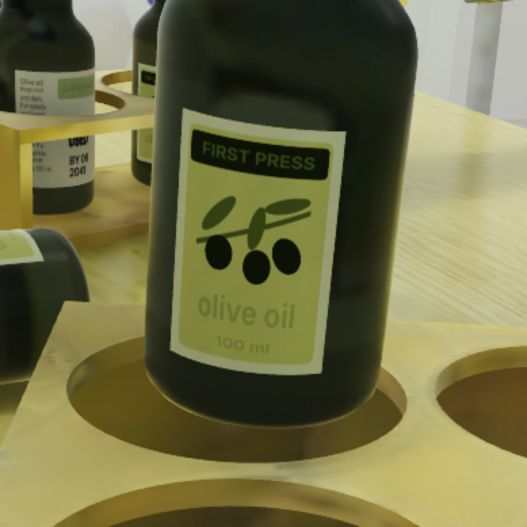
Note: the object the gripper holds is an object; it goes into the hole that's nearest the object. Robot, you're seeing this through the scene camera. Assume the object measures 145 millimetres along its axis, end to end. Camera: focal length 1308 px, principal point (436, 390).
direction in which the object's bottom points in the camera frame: [-0.13, 0.91, 0.39]
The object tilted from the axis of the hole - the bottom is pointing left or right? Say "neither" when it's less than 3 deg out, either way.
neither
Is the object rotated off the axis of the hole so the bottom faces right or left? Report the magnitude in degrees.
left, 1 deg
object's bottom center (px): (261, 387)
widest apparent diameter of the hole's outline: 339 px
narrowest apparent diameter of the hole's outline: 133 px
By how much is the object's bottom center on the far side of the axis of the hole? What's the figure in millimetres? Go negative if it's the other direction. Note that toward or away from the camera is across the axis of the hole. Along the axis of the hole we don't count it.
-5
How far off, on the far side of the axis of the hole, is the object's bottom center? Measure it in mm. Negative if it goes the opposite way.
-5
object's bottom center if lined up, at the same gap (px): (241, 376)
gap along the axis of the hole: 3 mm
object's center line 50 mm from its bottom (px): (281, 142)
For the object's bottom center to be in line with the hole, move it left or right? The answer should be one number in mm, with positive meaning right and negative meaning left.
-4
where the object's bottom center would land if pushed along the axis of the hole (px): (260, 399)
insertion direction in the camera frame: [-0.10, 0.92, 0.38]
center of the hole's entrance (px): (240, 388)
